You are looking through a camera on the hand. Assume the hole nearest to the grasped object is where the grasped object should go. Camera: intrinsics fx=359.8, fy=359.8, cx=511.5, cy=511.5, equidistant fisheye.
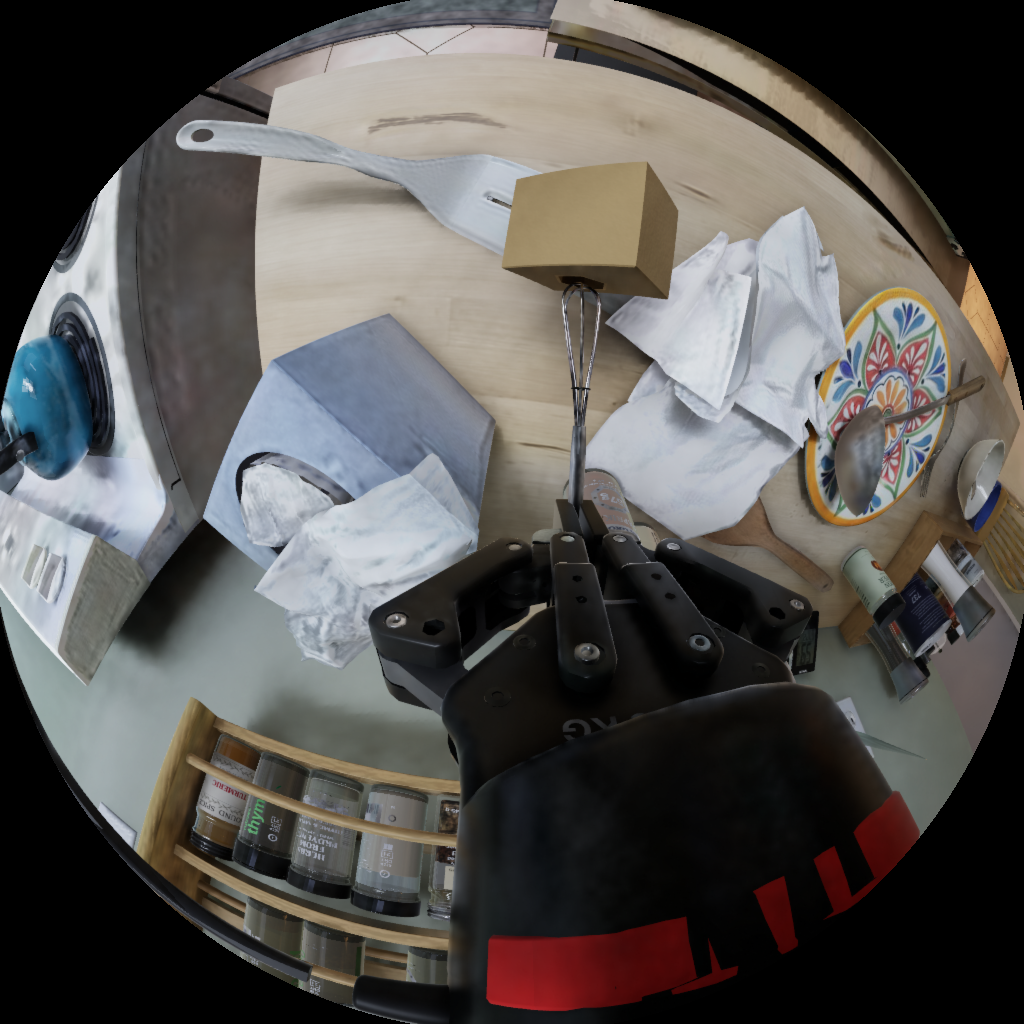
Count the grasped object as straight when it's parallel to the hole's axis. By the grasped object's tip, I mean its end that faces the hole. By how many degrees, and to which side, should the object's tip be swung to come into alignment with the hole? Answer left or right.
8 degrees, right
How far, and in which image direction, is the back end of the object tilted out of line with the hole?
8° to the right
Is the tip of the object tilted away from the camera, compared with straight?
Yes
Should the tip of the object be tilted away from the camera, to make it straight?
No
